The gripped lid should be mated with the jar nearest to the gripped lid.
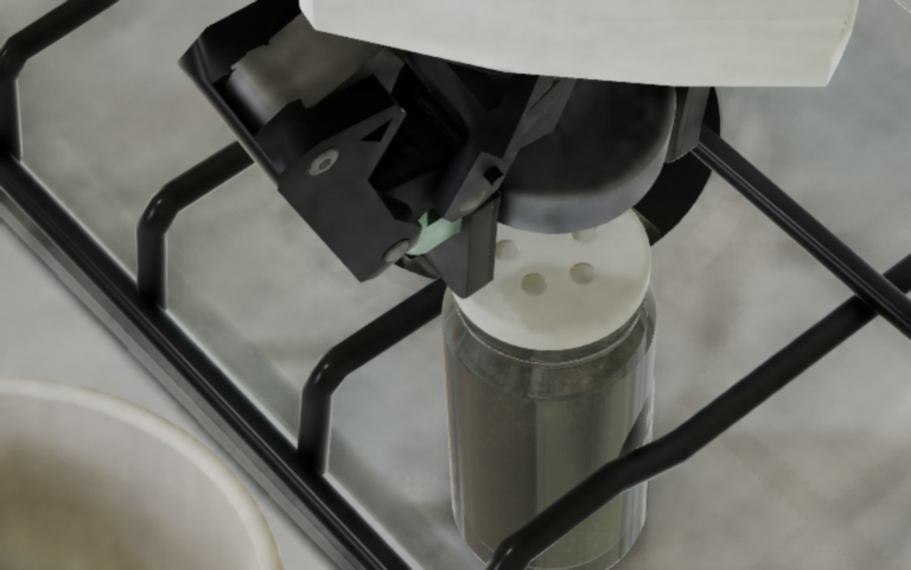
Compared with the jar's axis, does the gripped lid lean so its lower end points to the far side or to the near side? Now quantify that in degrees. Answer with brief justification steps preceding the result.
Lower end at [549, 129]
10 mm back along its center line: [553, 102]
If it were straight, that would be at [548, 94]
The difference has a component of 7.0 px to the near side
At about 4.3 px/mm, that's 7.0 / 4.3 = 1.6 mm
Its top leans asin(1.6 / 10) = 9° that way, so its lower end points to the far side
Answer: 9° to the far side

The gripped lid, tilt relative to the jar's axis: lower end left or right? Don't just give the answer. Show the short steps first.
Lower end at [549, 129]
10 mm back along its center line: [553, 102]
If it were straight, that would be at [548, 94]
The difference has a component of 4.2 px right
At about 5.58 px/mm, that's 4.2 / 5.58 = 0.8 mm
Its top leans asin(0.8 / 10) = 5° that way, so its lower end points left
Answer: left

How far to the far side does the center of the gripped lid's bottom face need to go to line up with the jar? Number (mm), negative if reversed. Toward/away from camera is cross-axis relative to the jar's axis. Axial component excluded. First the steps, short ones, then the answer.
Lower end at [549, 129], jar at [549, 251]
Gap along the axis ≈ 36.5 mm
Pushed straight on, it lands at [550, 249]
Its miss has a component of 1.4 px to the far side
Scale that way ≈ 4.16 px/mm
Offset = 1.4 / 4.16 = 0.3 mm
Answer: -0.3

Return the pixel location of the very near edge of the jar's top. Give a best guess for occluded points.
[549, 334]

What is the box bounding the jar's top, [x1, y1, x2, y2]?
[449, 173, 648, 333]

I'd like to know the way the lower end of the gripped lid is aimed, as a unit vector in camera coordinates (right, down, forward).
[-0.04, 0.45, 0.89]
